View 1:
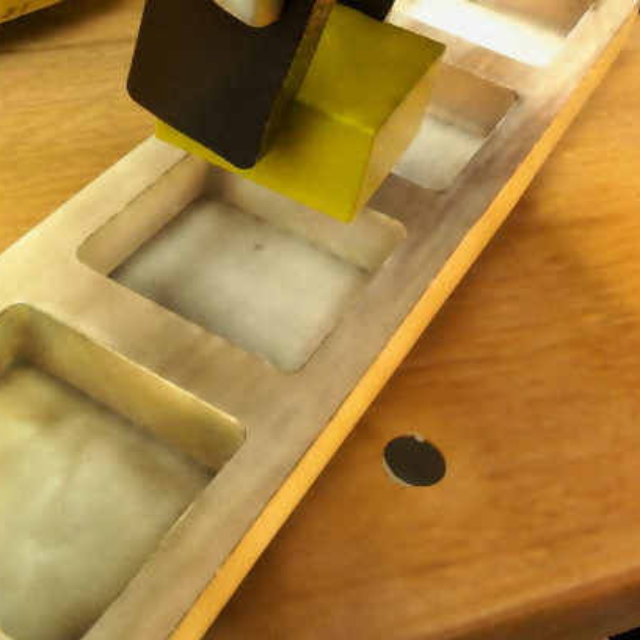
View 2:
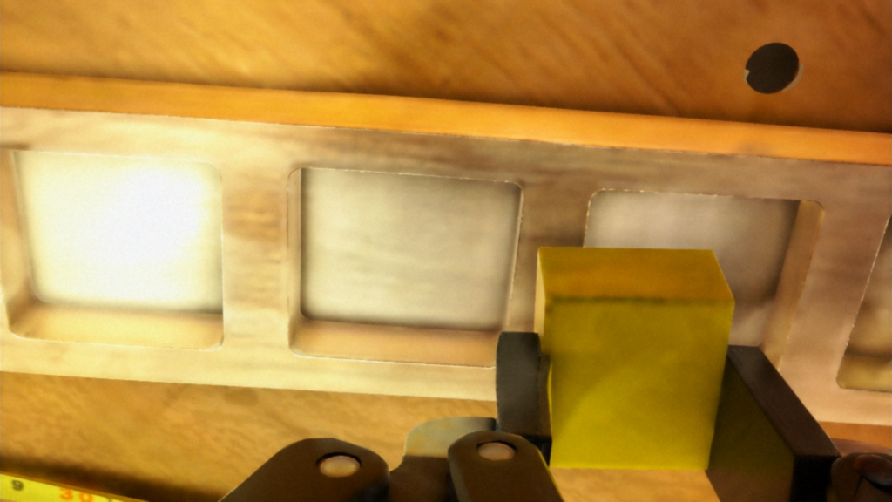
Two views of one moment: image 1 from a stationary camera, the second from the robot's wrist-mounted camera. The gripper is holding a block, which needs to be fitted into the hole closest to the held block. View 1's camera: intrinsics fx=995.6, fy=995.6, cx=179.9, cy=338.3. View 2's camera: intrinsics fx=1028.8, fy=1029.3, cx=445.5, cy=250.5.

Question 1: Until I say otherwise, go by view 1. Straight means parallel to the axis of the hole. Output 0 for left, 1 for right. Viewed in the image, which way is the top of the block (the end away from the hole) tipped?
1
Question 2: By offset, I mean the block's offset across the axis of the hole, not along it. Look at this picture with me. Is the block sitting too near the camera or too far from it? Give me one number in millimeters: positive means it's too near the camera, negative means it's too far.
-13.5 mm
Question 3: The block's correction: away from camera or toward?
Toward the camera.
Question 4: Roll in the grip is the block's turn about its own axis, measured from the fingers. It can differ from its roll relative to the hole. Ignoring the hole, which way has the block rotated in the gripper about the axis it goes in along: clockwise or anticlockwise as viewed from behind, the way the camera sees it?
anticlockwise
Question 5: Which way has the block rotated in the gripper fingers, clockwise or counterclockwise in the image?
Counterclockwise
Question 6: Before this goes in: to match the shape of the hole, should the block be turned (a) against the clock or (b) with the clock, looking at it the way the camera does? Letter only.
b
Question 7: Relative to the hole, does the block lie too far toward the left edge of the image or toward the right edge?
It lies too far toward the right edge.
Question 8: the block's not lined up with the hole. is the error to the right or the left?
to the right
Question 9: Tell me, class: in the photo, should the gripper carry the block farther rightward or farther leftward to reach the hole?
It should carry it farther leftward.
